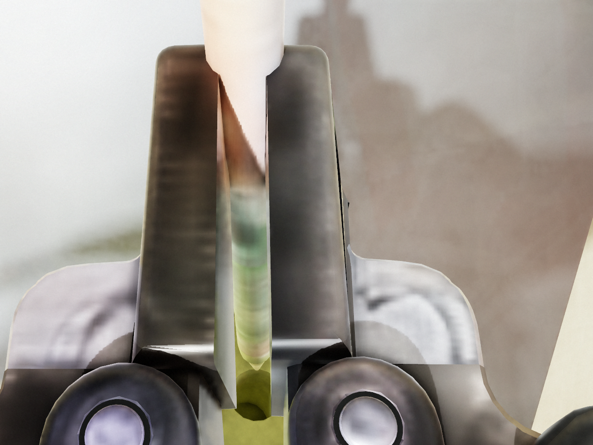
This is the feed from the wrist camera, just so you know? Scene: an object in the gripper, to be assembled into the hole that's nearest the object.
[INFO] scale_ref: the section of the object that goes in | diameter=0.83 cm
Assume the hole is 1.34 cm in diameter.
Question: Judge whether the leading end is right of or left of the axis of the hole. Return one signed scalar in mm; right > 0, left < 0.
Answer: -2.0
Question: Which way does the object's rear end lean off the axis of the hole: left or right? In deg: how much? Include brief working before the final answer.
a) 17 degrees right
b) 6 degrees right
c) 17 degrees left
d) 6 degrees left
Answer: Leading end at [256, 367]
50 mm back along its center line: [253, 283]
If it were straight, that would be at [285, 280]
The difference has a component of 28.2 px left
At about 5.32 px/mm, that's 28.2 / 5.32 = 5.3 mm
Its rear end leans asin(5.3 / 50) = 6° that way, so its leading end points right
Answer: d
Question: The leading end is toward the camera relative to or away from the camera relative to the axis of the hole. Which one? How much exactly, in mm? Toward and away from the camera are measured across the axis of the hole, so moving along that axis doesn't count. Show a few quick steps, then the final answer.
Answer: Leading end at [256, 367], hole at [256, 394]
Gap along the axis ≈ 8.6 mm
Pushed straight in, it lands at [253, 378]
Its miss has a component of 13.9 px away from the camera
Scale that way ≈ 3.76 px/mm
Offset = 13.9 / 3.76 = 3.7 mm
Answer: Away, 3.7 mm
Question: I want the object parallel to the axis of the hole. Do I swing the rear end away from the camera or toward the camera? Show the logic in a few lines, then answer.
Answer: Leading end at [256, 367]
50 mm back along its center line: [253, 283]
If it were straight, that would be at [285, 280]
The difference has a component of 12.3 px toward the camera
At about 4.78 px/mm, that's 12.3 / 4.78 = 2.6 mm
Its rear end leans asin(2.6 / 50) = 3° that way, so its leading end points away from the camera
Answer: Away
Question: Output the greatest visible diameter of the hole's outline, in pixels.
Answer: 53 px
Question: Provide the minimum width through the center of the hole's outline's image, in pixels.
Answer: 51 px
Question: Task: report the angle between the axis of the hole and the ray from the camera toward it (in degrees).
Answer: 18 degrees
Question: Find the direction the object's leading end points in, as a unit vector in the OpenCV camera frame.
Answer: [-0.04, 0.50, 0.86]
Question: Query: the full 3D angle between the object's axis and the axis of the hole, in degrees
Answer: 7 degrees
